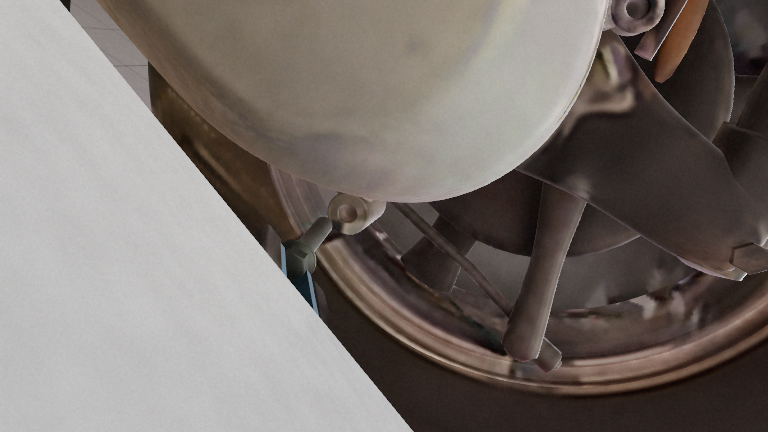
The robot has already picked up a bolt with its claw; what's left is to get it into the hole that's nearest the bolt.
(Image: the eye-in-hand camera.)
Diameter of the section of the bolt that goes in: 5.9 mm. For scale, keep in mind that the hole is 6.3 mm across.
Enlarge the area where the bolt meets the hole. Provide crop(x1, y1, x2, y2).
crop(260, 180, 360, 280)
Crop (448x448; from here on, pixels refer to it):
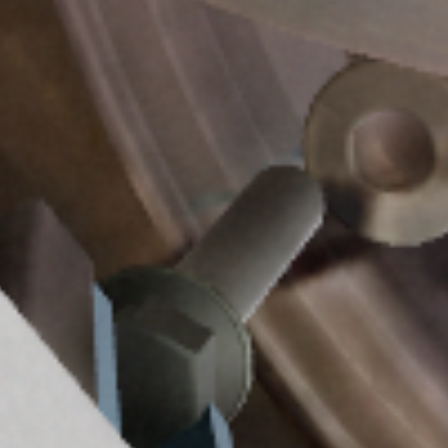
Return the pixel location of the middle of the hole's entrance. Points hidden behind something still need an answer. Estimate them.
[391, 153]
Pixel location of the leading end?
[287, 199]
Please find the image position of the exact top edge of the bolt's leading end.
[286, 160]
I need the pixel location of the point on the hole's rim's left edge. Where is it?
[351, 150]
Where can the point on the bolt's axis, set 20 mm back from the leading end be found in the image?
[218, 284]
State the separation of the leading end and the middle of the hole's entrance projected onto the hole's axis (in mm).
12
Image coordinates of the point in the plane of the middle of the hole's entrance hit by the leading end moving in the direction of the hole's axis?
[338, 165]
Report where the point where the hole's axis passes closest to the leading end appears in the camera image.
[343, 186]
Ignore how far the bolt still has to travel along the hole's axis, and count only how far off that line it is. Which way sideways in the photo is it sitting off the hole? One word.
left
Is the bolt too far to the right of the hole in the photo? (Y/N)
N
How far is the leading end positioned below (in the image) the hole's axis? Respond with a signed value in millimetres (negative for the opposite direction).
+1
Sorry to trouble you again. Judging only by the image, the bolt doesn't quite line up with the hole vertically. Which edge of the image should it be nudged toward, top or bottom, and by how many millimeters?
Top, 1 mm
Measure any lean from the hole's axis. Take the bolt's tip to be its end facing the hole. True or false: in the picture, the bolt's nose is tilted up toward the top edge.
True
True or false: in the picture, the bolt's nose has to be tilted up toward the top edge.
False
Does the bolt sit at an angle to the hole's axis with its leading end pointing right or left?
Left
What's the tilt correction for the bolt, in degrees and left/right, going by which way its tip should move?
6° right
